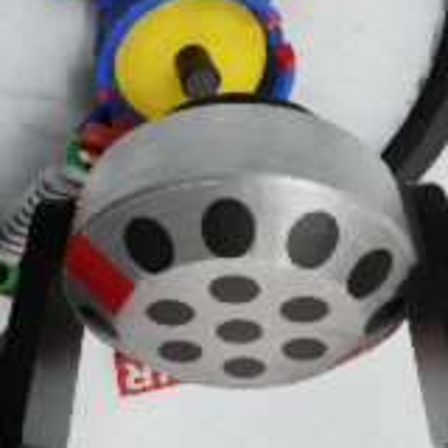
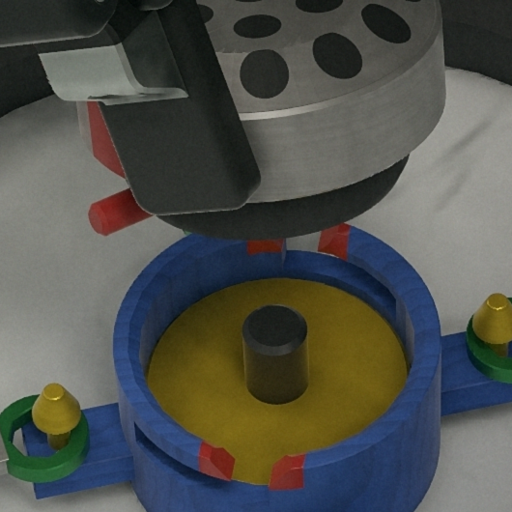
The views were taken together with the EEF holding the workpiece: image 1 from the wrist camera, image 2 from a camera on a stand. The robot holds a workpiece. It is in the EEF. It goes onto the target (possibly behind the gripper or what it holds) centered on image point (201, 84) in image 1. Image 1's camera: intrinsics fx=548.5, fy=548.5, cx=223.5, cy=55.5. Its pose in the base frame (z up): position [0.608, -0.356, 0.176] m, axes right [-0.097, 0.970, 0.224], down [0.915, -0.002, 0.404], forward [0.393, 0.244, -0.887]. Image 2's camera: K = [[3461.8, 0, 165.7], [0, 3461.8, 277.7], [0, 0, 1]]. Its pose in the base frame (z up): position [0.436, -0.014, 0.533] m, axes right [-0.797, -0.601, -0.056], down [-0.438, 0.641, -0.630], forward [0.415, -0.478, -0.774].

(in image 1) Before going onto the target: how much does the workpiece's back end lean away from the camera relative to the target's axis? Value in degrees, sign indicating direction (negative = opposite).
+6.2

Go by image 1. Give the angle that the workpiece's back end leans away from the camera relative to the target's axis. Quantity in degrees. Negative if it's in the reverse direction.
+6.2

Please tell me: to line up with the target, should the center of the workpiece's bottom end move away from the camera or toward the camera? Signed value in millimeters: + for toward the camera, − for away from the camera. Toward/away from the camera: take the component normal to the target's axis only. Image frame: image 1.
-0.1

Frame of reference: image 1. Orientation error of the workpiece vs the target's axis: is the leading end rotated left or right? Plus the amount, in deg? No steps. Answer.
Right, 16.9°

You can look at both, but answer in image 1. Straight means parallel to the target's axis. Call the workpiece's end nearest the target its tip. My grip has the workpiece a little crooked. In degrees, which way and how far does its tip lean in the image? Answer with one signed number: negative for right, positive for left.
-16.9°

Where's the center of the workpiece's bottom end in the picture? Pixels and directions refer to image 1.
[239, 173]

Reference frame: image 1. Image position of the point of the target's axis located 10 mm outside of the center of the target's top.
[208, 100]

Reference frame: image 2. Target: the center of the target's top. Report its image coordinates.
[274, 325]

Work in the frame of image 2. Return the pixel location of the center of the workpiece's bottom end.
[267, 169]

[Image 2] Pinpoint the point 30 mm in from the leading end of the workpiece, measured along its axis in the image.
[254, 17]

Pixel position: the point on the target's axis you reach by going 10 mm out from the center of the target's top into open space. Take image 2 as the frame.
[273, 291]

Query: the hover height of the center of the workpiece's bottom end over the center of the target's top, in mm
43.8 mm

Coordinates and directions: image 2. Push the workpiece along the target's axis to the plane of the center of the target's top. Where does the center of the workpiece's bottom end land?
[275, 325]

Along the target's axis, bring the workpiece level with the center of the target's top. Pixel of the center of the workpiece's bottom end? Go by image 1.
[201, 84]
